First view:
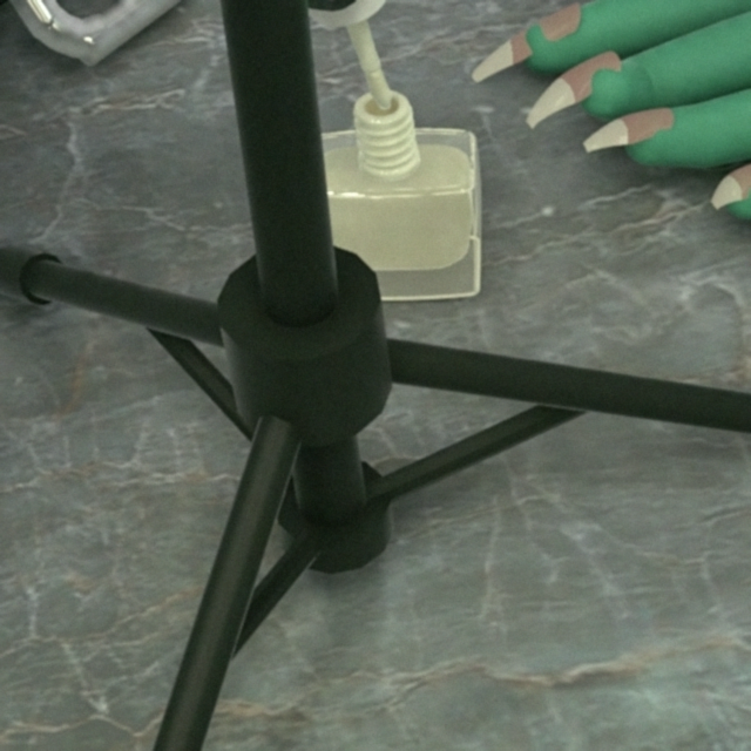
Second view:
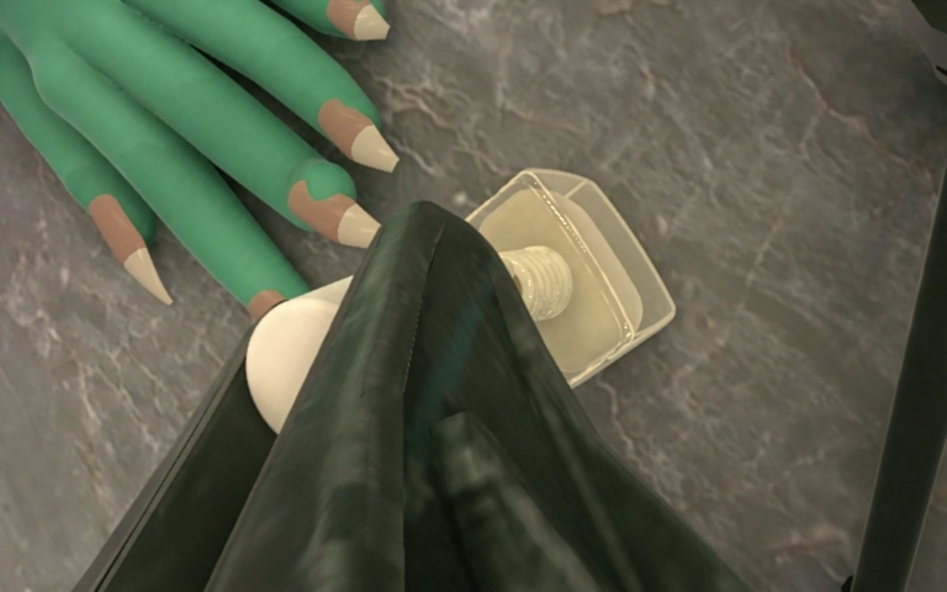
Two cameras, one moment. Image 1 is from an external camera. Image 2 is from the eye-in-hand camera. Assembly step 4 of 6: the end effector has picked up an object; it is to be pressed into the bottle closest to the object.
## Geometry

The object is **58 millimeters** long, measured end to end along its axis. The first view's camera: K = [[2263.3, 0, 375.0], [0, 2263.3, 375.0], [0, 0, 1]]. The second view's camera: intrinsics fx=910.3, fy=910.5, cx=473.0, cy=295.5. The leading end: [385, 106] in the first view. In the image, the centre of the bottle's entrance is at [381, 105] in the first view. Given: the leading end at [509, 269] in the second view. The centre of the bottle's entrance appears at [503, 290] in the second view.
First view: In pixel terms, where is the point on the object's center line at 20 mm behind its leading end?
[358, 28]
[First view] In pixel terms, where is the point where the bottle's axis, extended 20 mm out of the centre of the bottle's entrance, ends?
[372, 27]
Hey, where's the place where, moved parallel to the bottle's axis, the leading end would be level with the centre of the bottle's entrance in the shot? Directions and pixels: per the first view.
[386, 120]
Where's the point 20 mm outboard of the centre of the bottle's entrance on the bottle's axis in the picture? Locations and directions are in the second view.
[441, 299]
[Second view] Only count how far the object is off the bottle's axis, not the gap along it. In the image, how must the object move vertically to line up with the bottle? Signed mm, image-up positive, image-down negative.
-3 mm
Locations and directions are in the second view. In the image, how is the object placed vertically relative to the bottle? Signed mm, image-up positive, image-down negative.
+3 mm
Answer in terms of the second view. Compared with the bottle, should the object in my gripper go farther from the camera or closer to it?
It should go farther from the camera.
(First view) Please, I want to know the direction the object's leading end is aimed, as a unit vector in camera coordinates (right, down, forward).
[0.26, 0.65, 0.71]
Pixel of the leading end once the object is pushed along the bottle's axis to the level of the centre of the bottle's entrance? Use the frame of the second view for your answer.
[519, 268]
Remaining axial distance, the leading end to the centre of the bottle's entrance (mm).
4 mm
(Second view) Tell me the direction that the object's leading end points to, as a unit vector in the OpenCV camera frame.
[0.36, -0.21, 0.91]
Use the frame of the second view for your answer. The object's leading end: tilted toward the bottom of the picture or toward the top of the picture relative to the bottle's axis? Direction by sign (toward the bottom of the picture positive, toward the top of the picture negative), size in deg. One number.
-9
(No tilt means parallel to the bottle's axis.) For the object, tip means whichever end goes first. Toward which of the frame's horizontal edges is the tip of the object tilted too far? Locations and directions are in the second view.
Toward the top edge
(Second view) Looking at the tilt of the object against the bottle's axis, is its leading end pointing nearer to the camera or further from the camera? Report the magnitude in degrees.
Further, 5°
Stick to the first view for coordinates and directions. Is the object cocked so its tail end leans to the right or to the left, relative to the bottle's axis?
Left
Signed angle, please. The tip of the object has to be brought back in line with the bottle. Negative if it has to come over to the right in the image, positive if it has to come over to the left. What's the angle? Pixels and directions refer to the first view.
10°
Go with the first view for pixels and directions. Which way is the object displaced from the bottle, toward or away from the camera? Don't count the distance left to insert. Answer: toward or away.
toward
